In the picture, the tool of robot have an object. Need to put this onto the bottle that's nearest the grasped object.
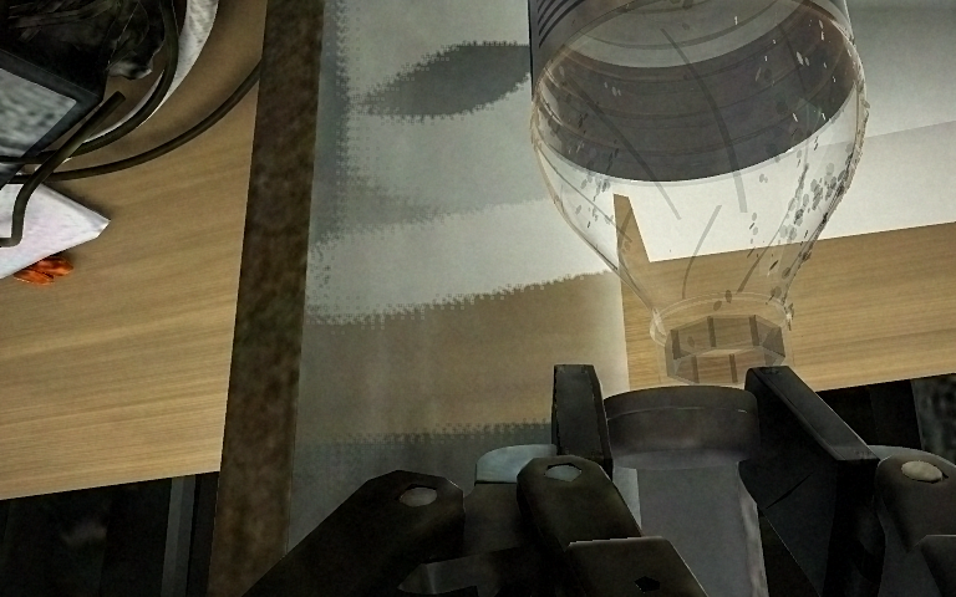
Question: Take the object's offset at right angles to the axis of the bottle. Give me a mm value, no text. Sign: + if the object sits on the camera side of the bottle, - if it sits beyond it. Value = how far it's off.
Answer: 13
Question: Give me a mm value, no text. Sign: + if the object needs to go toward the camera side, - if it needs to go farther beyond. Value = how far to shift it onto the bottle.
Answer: -13
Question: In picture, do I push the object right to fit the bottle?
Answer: Yes
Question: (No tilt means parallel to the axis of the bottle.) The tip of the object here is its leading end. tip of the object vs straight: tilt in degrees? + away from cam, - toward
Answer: -7°
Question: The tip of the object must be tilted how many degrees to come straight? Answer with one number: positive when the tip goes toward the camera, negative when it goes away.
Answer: -7°
